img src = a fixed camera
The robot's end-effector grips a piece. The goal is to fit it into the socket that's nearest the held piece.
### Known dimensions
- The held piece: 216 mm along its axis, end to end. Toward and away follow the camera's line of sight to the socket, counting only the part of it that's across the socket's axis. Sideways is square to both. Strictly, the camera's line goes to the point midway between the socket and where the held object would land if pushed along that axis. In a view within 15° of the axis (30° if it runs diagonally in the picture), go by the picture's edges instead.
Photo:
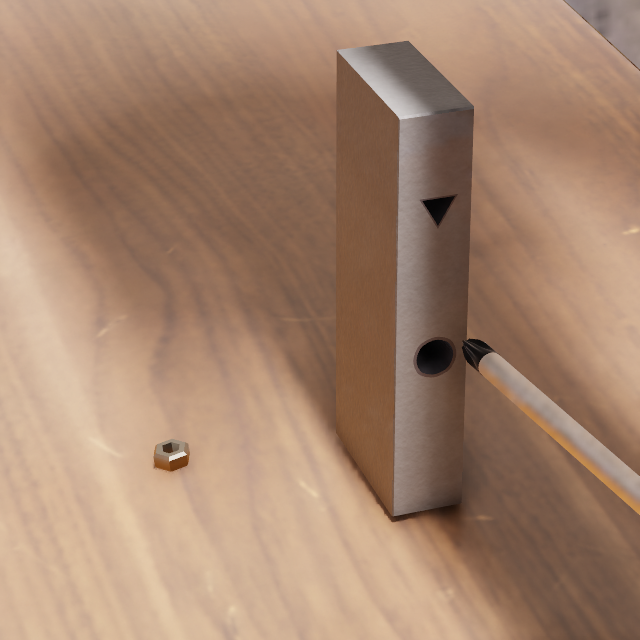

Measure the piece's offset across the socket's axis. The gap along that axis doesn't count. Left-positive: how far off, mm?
-7.7 mm

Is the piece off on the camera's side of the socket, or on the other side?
the camera's side

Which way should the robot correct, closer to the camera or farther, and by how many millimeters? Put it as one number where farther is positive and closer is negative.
+4.7 mm

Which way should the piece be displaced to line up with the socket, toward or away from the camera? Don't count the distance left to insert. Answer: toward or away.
away

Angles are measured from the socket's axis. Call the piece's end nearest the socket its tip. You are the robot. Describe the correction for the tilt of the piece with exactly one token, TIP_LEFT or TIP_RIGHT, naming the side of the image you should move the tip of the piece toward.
TIP_RIGHT
